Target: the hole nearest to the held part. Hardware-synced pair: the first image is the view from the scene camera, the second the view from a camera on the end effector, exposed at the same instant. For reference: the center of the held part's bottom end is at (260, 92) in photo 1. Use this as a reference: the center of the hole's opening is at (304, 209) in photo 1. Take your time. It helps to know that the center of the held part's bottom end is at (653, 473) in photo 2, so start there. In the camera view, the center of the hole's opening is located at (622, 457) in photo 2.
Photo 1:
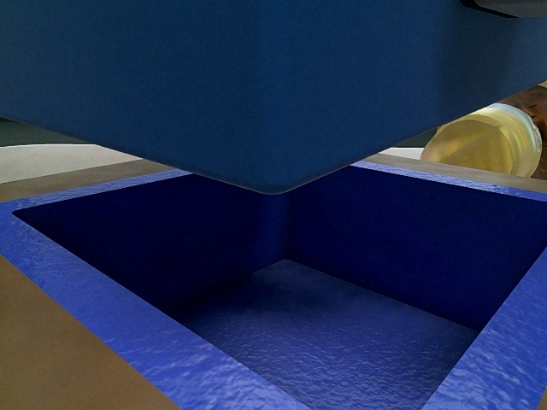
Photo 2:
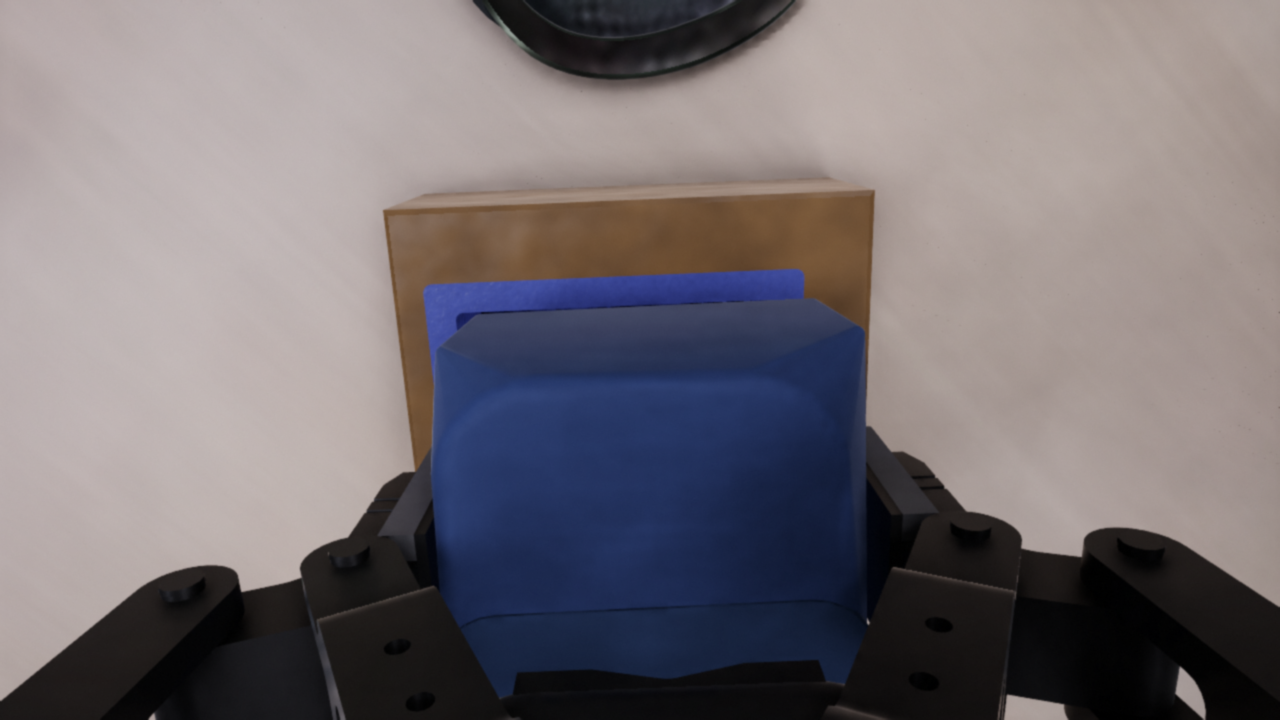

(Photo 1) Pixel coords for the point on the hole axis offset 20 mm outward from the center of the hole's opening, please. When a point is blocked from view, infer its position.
(309, 84)
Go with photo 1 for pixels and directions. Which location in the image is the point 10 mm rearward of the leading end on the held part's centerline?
(258, 22)
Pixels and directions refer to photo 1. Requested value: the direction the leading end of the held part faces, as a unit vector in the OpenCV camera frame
[0.03, 0.93, 0.37]
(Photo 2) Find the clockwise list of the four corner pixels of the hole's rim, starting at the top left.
(455, 313), (773, 299), (771, 586), (484, 600)
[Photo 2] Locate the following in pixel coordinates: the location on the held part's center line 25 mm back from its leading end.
(657, 525)
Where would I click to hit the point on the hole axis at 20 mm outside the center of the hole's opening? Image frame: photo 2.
(623, 497)
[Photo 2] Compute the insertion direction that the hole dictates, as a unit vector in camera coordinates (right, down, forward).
[-0.03, -0.28, 0.96]
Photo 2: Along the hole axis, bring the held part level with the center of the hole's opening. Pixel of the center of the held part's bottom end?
(649, 438)
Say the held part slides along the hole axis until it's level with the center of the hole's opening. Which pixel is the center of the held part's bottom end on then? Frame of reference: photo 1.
(260, 207)
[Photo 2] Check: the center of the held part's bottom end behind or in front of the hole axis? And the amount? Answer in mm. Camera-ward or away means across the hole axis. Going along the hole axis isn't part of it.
4 mm in front
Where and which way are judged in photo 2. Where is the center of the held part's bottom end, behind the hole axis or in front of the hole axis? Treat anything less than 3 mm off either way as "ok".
in front
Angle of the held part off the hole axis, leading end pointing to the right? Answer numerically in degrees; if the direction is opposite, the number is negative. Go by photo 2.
1
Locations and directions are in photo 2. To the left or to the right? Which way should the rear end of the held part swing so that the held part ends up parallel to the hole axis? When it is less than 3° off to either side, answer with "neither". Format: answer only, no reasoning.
neither
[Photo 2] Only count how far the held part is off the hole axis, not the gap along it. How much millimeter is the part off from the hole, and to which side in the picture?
6 mm to the right
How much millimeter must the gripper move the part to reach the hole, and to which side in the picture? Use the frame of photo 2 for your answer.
6 mm to the left
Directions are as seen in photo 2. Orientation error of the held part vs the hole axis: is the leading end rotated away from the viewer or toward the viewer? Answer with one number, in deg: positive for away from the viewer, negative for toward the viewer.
4
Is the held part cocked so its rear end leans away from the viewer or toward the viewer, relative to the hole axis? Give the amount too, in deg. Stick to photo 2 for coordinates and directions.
4° toward
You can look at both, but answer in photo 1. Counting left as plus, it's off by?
7 mm
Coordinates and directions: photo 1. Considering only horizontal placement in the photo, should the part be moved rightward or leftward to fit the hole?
It should be moved rightward.
